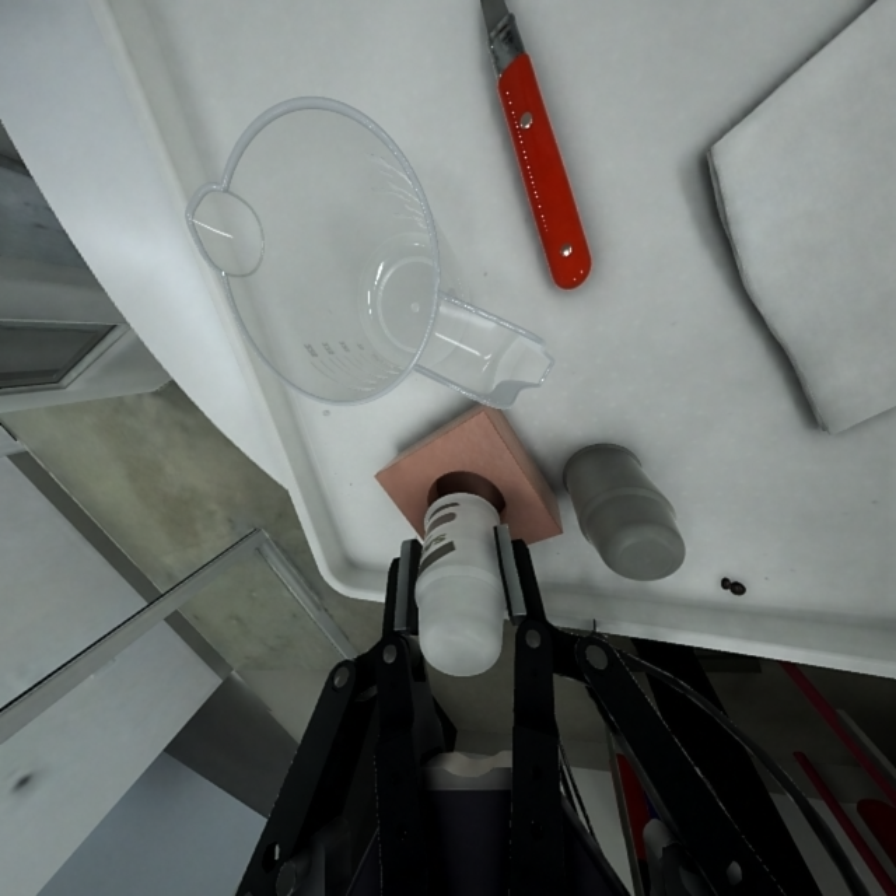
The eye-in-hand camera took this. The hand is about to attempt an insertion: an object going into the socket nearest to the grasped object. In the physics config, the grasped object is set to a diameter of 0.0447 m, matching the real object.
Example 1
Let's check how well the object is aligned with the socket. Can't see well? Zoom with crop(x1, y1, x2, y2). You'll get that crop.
crop(250, 430, 590, 770)
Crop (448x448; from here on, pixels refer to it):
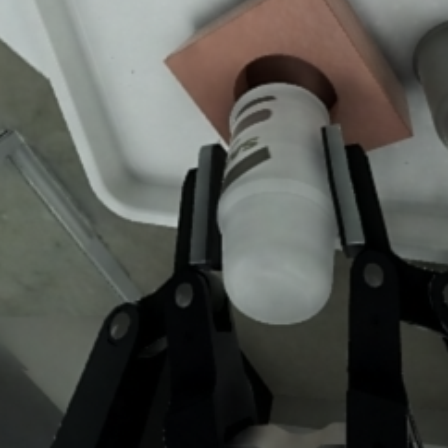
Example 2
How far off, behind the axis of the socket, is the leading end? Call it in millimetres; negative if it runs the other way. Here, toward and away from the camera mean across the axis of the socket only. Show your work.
Leading end at (279, 123), socket at (284, 101)
Gap along the axis ≈ 6.7 mm
Pushed straight in, it lands at (282, 114)
Its miss has a component of 12.0 px away from the viewer
Scale that way ≈ 1.74 px/mm
Offset = 12.0 / 1.74 = 6.9 mm
Answer: 6.9
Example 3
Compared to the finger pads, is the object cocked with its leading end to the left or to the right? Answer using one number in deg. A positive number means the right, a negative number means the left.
0
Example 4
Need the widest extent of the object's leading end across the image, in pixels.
97
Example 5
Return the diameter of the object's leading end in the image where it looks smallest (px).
78
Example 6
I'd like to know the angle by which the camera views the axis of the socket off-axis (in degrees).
37
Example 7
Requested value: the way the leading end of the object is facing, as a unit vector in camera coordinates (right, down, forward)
[0.06, -0.39, 0.92]
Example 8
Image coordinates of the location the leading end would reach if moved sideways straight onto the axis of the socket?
(280, 110)
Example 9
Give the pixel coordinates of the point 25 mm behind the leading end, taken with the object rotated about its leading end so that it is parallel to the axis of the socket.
(265, 163)
